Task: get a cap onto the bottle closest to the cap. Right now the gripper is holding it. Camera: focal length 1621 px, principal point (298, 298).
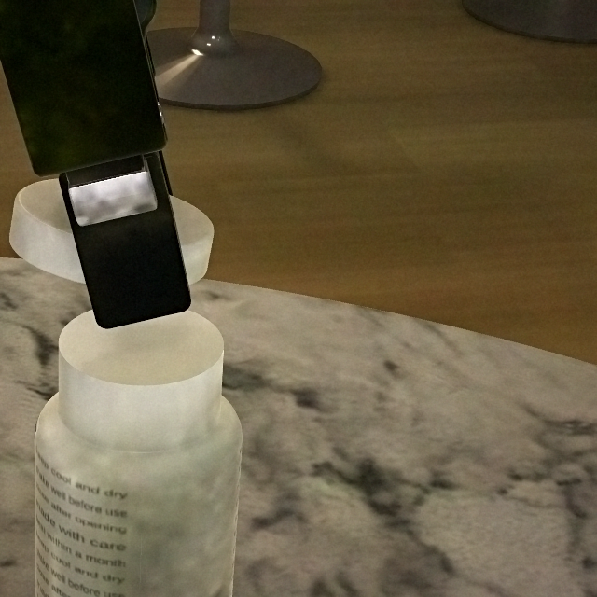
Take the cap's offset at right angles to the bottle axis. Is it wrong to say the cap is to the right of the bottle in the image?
Yes

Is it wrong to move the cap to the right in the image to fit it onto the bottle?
No

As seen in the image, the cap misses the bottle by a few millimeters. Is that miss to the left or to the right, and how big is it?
To the left, 8.2 mm

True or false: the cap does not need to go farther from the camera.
False

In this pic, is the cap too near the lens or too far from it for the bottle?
Too near

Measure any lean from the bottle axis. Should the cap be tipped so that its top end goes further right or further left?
left

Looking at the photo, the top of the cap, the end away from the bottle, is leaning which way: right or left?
right

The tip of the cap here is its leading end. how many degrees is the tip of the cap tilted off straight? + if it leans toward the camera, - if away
+7°

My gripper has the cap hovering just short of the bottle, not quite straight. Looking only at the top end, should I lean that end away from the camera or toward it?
Toward the camera.
